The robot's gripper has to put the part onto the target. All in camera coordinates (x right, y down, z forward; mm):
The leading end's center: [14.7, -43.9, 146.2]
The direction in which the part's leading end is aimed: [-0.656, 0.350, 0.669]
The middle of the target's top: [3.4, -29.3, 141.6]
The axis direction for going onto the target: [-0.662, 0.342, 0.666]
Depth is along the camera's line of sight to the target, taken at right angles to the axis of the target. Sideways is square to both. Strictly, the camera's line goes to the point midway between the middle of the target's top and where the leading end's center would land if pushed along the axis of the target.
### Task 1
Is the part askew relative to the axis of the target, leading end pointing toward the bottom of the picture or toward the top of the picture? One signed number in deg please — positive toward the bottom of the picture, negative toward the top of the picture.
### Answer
0.6

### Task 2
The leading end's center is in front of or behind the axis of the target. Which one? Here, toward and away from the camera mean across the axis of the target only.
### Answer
behind

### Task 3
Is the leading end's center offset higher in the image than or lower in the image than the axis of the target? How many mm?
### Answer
higher, 4 mm
